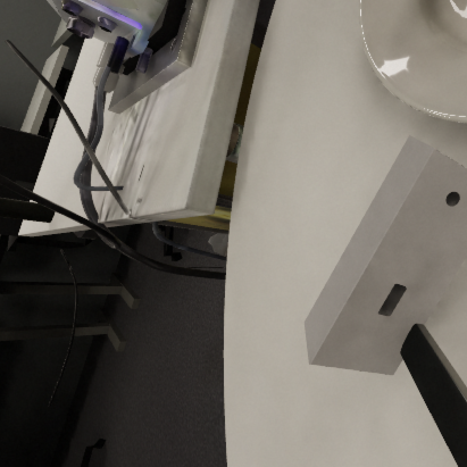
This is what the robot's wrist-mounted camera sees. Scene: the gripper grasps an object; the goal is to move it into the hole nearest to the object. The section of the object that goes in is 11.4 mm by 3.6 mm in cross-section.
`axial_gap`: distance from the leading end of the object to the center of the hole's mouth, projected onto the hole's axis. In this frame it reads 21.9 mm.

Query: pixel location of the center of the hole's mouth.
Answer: (392, 300)
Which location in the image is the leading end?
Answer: (410, 337)
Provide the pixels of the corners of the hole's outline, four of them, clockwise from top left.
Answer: (395, 283), (407, 287), (389, 316), (377, 313)
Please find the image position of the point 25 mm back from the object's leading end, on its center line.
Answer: (452, 404)
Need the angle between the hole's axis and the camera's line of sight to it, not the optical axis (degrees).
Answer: 40°
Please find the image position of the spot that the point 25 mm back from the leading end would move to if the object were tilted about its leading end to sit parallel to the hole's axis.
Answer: (446, 408)
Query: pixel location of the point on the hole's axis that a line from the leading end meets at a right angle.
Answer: (413, 342)
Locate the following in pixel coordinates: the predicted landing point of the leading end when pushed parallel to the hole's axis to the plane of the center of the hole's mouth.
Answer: (390, 295)
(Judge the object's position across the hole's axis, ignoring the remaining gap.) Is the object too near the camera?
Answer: Yes
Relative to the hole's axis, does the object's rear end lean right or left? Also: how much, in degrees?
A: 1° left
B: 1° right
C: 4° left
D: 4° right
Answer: D
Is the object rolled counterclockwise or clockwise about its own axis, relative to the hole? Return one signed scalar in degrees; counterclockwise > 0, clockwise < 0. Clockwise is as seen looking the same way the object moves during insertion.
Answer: 3
